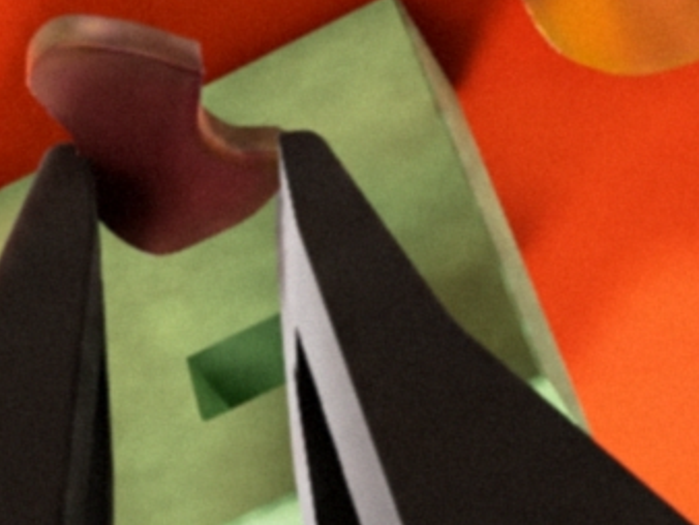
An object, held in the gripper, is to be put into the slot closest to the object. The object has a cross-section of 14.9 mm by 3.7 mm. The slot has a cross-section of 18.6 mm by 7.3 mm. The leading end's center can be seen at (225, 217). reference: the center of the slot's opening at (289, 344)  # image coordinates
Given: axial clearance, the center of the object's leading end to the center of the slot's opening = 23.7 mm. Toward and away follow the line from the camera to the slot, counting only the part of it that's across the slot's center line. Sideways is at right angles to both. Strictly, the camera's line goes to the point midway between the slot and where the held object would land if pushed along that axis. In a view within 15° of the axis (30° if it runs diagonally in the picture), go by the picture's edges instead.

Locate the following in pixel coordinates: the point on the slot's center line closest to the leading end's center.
(164, 186)
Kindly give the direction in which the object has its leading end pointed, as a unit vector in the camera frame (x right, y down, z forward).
[0.49, 0.60, 0.63]
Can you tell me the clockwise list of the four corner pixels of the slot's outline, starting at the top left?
(184, 358), (376, 265), (398, 329), (202, 423)
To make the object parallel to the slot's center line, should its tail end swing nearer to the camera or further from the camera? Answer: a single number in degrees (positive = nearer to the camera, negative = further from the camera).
+10
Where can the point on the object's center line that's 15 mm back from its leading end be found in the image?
(113, 88)
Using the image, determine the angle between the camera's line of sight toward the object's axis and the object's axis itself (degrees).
54
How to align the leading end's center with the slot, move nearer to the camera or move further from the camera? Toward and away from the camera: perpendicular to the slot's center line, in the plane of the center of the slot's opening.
Further
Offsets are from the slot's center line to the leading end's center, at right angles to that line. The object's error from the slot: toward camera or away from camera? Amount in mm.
Toward camera, 6.6 mm.
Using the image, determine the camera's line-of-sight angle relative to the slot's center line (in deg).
41
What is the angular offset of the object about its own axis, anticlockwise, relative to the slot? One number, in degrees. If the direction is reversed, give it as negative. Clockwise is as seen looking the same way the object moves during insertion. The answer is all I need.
-4
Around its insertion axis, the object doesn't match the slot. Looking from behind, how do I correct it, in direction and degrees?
Counter-clockwise by 4°
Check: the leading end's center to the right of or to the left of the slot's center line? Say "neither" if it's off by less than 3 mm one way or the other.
neither
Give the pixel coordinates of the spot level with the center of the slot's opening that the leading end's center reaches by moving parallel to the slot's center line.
(347, 375)
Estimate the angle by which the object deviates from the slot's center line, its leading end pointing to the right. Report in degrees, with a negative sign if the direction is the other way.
+3
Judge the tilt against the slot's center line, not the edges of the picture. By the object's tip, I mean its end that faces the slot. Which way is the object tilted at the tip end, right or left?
Right
